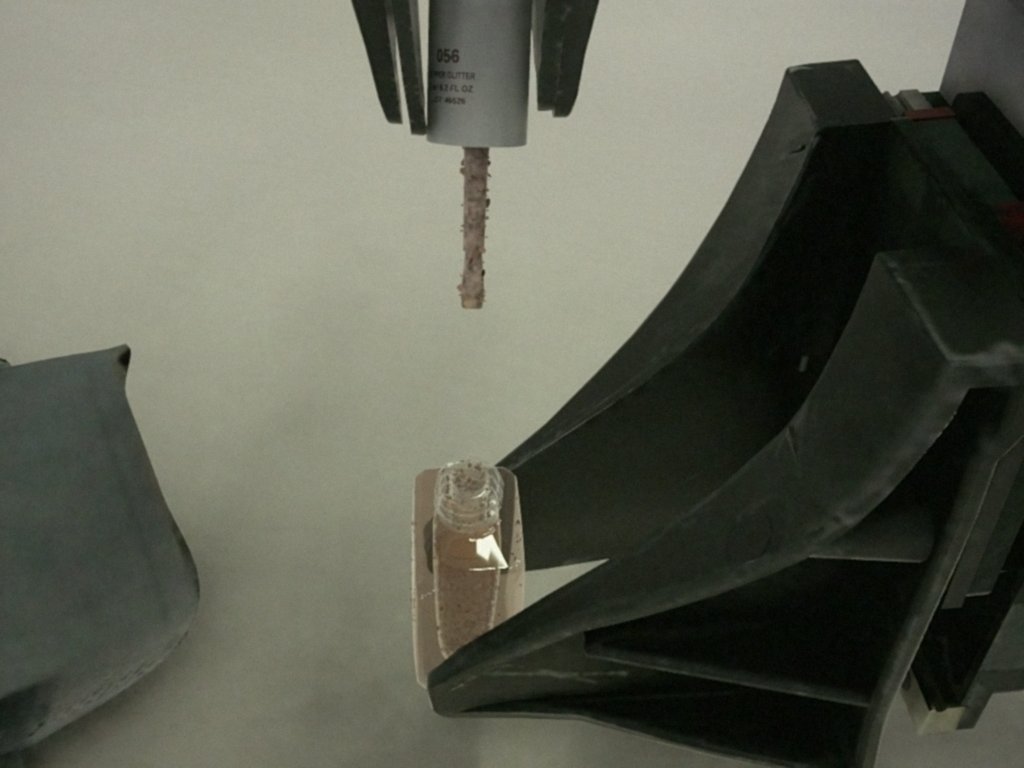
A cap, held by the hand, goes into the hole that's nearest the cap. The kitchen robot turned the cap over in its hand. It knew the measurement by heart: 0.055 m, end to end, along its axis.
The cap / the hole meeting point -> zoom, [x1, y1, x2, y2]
[240, 40, 810, 610]
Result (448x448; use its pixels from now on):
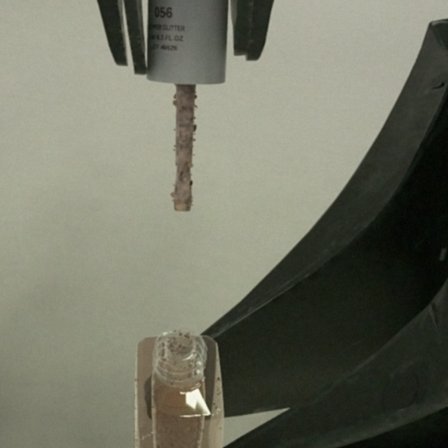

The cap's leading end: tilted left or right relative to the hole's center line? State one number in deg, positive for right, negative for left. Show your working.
Leading end at (181, 212)
30 mm back along its center line: (186, 53)
If it were straight, that would be at (183, 74)
The difference has a component of 2.3 px right
At about 5.65 px/mm, that's 2.3 / 5.65 = 0.4 mm
Its top leans asin(0.4 / 30) = 1° that way, so its leading end points left
Answer: -1

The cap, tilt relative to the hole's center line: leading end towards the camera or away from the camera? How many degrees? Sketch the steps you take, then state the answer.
If it were straight, the cap would be seen about 52° from end-on
It's seen about 77° from end-on
Its top leans 77 - 52 = 25° away from the camera, so its leading end points towards the camera
Answer: Towards, 25°

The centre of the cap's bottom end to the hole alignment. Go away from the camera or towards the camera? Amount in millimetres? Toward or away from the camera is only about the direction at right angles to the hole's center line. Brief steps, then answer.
Leading end at (181, 212), hole at (180, 343)
Gap along the axis ≈ 35.2 mm
Pushed straight in, it lands at (179, 337)
Its miss has a component of 6.0 px away from the camera
Scale that way ≈ 3.32 px/mm
Offset = 6.0 / 3.32 = 1.8 mm
Answer: Towards, 1.8 mm

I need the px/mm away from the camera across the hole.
3.3

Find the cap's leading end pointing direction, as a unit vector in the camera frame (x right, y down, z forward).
[-0.04, 0.96, 0.29]
